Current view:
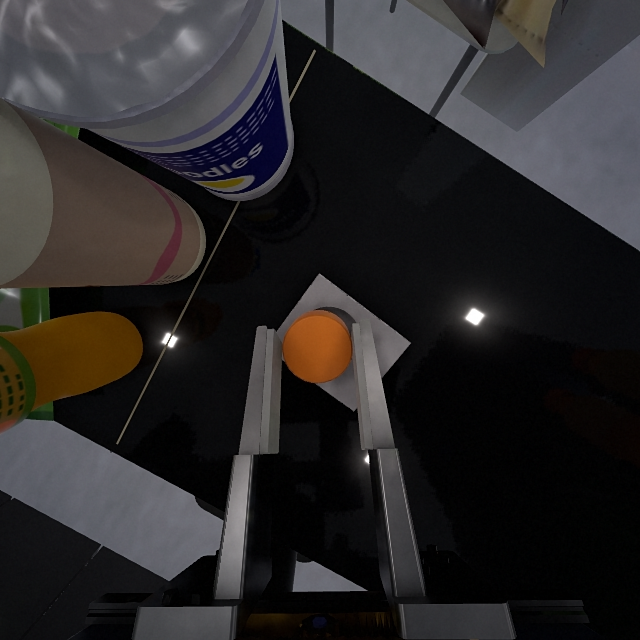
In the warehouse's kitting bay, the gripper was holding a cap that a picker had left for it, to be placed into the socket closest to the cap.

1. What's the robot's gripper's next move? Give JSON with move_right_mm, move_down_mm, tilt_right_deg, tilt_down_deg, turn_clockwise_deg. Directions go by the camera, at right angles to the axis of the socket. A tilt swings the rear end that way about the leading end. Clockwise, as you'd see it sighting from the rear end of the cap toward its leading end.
{"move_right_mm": 4.8, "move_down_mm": 1.5, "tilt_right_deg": 0, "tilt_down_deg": 0, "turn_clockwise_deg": 0}
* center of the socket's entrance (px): (328, 338)
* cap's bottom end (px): (318, 341)
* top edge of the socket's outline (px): (328, 306)
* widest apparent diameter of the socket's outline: 64 px
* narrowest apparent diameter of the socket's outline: 62 px
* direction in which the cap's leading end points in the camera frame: [0.04, -0.15, 0.99]
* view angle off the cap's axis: 13°
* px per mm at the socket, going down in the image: 1.7
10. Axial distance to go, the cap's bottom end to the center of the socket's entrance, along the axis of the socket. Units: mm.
Hard to tell from nearly end-on: probably 2 to 17 mm. A side view would help.
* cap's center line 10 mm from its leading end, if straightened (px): (317, 346)
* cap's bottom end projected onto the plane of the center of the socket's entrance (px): (319, 335)
